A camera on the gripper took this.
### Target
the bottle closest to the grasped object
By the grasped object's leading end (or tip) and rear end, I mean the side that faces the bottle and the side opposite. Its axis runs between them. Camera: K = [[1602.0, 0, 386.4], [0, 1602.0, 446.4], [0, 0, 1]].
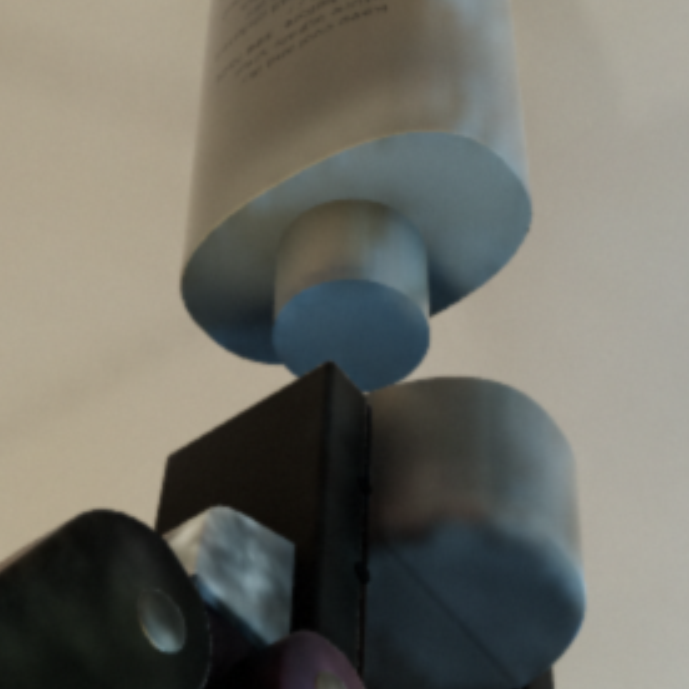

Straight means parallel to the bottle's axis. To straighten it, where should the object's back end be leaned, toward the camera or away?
It should be leaned away from the camera.

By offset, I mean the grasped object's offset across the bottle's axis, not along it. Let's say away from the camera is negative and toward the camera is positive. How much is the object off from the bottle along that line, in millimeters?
-2.1 mm

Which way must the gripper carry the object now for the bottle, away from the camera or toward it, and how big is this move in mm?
Toward the camera, 2.1 mm.

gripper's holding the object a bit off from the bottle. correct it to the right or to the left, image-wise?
to the left

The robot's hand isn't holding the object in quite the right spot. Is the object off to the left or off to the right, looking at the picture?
It's off to the right.

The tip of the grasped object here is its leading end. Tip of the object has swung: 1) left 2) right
2

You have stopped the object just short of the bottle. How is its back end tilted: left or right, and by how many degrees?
Left, 3°
